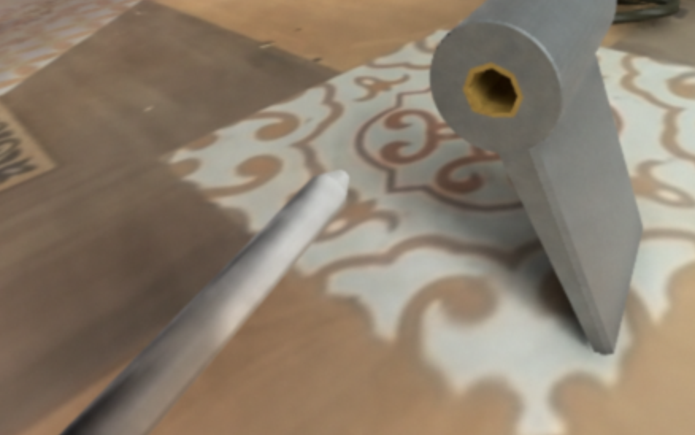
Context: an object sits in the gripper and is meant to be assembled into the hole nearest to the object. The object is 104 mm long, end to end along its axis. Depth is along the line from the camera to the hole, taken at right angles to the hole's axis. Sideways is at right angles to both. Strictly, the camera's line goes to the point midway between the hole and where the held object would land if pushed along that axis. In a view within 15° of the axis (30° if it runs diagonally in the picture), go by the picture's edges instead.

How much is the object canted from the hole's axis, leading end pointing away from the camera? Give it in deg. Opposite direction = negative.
-1.8
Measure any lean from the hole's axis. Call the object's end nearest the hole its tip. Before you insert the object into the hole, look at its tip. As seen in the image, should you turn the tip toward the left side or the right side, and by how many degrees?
The right side, 2.2 degrees
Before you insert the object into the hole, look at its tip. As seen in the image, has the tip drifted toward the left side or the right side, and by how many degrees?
The left side, 2.2 degrees
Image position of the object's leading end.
[342, 175]
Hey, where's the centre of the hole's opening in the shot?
[492, 93]
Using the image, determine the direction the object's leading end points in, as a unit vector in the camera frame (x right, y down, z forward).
[0.39, -0.65, 0.65]
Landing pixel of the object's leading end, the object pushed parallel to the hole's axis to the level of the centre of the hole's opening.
[437, 81]
